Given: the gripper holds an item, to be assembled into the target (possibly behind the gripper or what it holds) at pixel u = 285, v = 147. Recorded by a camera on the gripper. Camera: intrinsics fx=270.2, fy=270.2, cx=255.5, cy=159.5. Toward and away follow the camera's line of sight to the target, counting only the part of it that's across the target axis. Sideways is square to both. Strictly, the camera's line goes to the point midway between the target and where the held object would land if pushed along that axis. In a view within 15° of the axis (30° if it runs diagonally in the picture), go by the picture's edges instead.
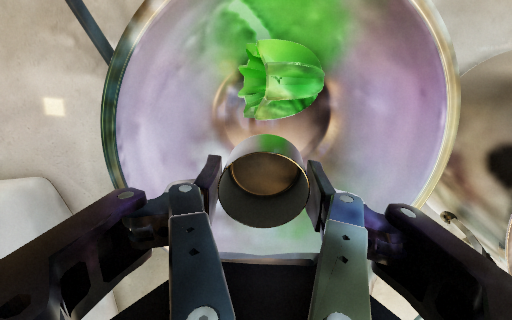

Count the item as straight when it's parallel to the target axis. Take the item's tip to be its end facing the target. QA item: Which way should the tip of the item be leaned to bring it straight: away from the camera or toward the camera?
The tip should be leaned 3° away from the camera.
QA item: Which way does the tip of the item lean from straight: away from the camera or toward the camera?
The tip leans 3° toward the camera.
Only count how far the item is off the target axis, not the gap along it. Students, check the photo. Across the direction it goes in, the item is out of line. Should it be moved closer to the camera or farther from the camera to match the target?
Closer
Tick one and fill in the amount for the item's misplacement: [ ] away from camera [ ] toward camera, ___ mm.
Away from camera, 4 mm
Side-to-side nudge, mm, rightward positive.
15 mm
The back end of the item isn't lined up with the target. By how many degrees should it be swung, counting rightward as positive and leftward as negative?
+7°
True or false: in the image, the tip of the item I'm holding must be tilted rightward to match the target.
False
